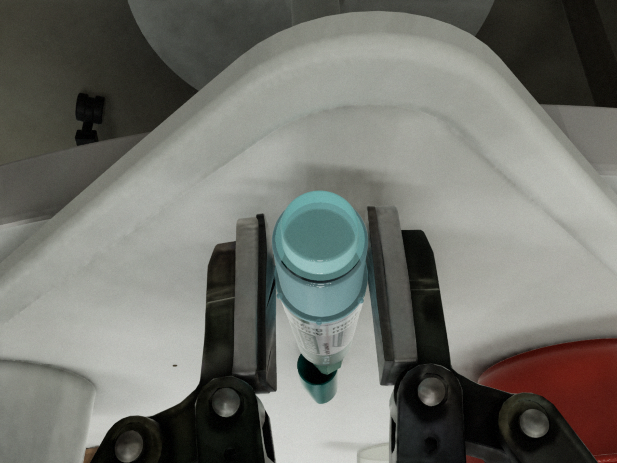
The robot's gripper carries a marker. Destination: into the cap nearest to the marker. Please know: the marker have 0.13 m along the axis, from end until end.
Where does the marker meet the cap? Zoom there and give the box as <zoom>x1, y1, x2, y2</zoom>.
<zoom>220, 270, 390, 440</zoom>
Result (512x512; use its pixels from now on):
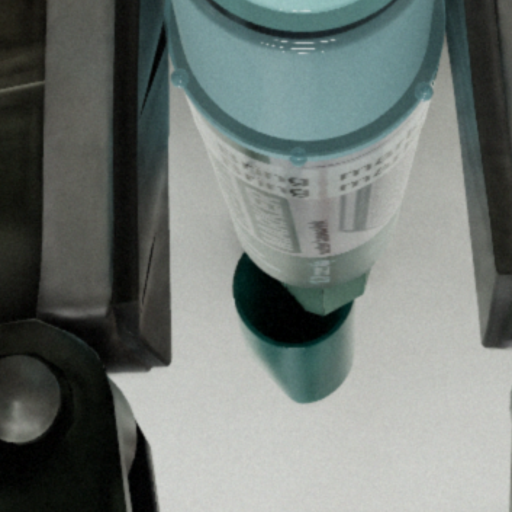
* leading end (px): (317, 256)
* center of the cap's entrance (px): (294, 285)
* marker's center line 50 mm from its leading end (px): (313, 164)
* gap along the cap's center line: 20.3 mm
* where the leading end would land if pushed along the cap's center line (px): (319, 305)
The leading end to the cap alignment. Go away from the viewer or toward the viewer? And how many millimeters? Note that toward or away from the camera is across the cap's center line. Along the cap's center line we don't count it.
away, 3.1 mm
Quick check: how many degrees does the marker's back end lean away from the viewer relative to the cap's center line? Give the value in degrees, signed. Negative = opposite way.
-9
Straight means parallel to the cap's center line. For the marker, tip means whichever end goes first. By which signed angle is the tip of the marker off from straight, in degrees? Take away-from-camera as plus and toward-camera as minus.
+9°
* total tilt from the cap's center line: 9°
